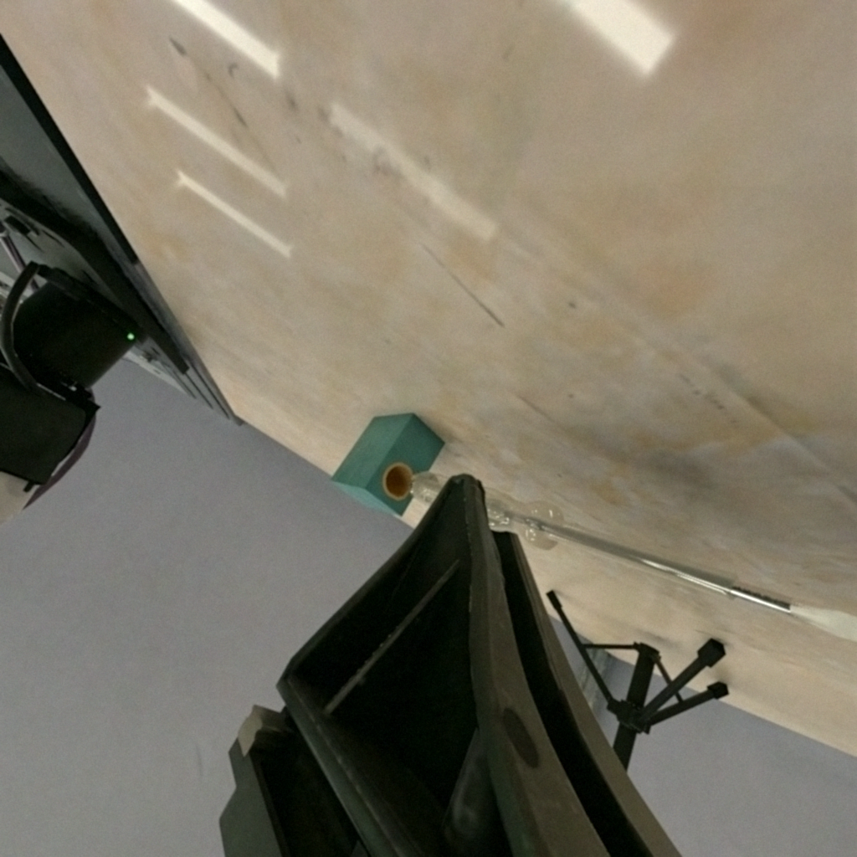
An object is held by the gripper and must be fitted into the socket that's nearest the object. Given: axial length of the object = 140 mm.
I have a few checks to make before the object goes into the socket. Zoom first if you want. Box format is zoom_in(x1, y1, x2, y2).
zoom_in(330, 400, 460, 530)
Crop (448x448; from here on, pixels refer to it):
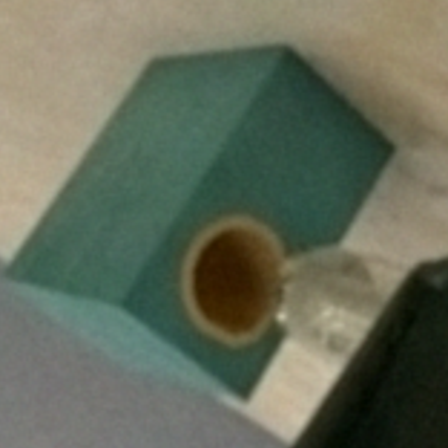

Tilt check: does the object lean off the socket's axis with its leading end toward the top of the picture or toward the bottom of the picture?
up

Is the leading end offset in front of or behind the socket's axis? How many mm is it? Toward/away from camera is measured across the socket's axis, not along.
in front, 6.4 mm

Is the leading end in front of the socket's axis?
yes

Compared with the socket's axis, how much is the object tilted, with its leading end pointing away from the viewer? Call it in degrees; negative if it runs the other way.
3
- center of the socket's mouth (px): [236, 281]
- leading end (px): [308, 293]
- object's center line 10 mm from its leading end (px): [348, 307]
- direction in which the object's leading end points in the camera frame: [-0.53, -0.04, 0.85]
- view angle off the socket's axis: 31°

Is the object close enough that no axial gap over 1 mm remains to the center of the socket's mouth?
no
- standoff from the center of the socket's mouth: 28.9 mm
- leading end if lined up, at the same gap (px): [346, 300]
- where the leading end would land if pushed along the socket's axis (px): [201, 275]
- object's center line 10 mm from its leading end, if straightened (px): [352, 301]
